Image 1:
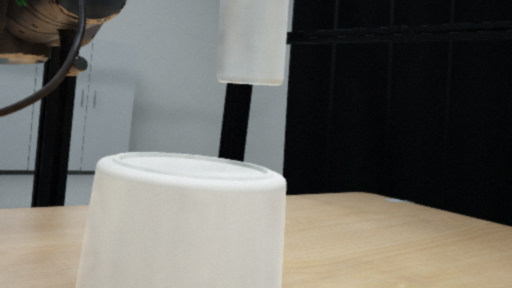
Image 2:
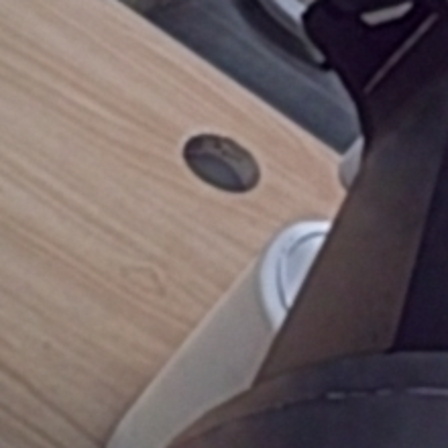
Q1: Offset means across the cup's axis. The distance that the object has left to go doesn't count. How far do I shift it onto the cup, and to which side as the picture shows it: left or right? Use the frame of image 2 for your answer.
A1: 18.3 mm to the right
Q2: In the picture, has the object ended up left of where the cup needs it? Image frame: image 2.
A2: Yes
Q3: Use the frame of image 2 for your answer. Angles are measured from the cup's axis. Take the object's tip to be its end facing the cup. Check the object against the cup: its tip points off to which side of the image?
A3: Left
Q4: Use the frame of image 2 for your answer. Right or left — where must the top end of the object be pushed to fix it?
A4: It must be pushed to the left.
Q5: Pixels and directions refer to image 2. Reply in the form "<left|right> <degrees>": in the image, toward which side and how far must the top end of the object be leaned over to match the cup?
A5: left 5
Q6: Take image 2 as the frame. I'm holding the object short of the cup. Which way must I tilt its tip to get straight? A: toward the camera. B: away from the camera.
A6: B
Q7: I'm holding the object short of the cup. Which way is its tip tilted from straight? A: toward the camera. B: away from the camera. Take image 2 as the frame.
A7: A
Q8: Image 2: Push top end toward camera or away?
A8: toward
